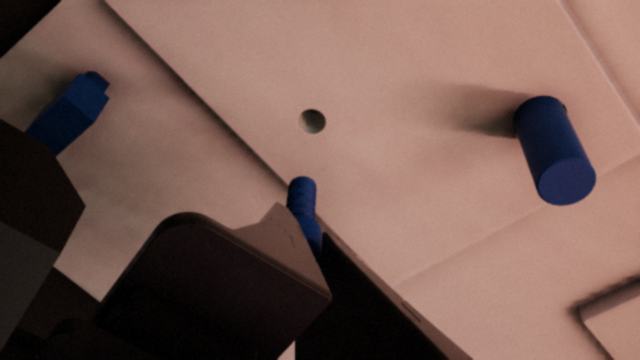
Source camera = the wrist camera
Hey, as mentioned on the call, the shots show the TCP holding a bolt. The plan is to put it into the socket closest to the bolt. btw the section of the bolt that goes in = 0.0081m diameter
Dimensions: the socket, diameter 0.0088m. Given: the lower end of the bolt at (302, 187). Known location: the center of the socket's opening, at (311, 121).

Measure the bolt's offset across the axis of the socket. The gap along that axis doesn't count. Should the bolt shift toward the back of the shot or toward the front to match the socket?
Toward the front
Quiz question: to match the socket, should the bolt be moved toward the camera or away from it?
Toward it
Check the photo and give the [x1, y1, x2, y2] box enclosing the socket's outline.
[298, 109, 325, 133]
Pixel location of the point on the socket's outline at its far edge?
(310, 133)
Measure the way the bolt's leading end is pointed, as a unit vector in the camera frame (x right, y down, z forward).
[0.04, -0.58, 0.81]
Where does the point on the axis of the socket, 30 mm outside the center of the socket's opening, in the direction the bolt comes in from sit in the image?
(305, 173)
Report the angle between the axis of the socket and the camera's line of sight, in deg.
30 degrees
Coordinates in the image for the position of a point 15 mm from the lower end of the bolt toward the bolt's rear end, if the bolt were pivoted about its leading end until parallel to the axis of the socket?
(298, 219)
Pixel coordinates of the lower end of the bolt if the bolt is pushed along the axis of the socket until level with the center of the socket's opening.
(310, 128)
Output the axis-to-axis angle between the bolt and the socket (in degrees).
1 degree
